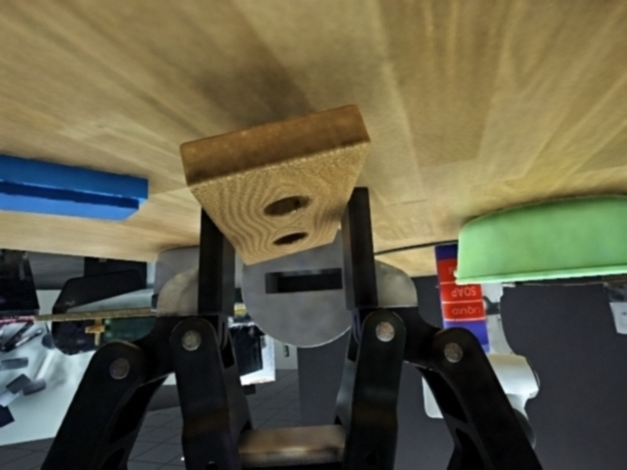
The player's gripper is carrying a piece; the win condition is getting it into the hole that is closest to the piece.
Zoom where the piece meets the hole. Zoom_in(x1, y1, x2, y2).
zoom_in(140, 120, 370, 350)
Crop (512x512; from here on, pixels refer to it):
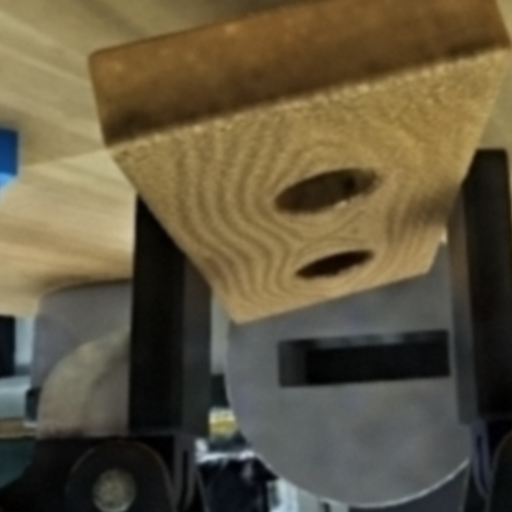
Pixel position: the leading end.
(327, 274)
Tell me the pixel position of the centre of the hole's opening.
(364, 358)
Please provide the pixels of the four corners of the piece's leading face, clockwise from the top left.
(224, 276), (415, 225), (430, 272), (236, 326)
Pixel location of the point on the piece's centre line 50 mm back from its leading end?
(318, 189)
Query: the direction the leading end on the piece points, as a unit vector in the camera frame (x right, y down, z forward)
[-0.04, 0.26, 0.96]
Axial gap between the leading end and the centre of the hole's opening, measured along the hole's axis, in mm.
Hard to tell when looking along the axis: probably 18 to 38 mm. A side view would settle it.
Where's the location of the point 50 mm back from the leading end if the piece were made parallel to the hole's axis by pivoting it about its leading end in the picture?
(278, 222)
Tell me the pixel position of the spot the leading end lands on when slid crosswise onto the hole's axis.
(350, 352)
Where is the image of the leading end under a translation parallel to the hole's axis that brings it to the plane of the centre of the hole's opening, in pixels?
(345, 293)
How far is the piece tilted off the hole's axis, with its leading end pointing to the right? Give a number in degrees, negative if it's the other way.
-6
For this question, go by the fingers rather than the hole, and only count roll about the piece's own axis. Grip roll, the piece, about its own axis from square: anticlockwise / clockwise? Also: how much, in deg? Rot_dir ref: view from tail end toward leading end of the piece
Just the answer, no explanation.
anticlockwise, 14°
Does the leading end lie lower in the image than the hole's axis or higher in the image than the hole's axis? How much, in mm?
higher, 15.4 mm
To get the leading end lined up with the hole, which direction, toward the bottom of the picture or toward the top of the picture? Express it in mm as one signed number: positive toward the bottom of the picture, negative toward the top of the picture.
+15.4
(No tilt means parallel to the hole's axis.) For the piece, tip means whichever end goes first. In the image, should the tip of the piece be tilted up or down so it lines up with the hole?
up
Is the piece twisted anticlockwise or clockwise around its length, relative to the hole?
anticlockwise
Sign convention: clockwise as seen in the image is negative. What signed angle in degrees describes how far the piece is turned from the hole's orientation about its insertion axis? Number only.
13
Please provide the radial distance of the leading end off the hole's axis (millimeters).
16.1 mm
